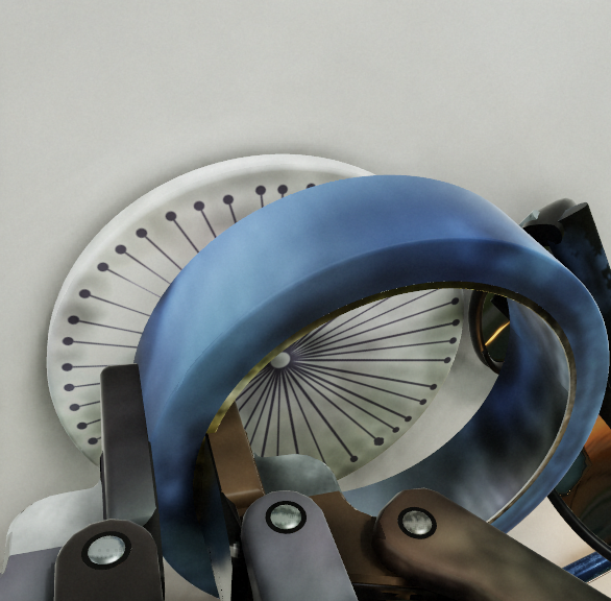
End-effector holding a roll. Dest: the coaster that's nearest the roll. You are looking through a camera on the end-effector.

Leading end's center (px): [360, 374]
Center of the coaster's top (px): [279, 361]
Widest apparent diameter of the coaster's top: 429 px
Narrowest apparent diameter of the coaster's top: 330 px
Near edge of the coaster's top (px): [190, 183]
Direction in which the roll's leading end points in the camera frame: [-0.37, -0.54, 0.76]
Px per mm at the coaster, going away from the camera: 3.1
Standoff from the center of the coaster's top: 23.2 mm
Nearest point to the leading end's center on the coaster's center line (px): [303, 422]
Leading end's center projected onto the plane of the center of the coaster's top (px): [330, 317]

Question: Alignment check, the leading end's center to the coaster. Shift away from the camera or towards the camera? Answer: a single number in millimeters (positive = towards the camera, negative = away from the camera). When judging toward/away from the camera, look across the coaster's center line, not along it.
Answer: -5.9

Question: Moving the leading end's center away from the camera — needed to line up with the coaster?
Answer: Yes

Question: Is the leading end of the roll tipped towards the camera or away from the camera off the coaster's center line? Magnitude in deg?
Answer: Towards, 1°

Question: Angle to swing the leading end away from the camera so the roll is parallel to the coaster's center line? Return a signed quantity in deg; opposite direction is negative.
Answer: +1
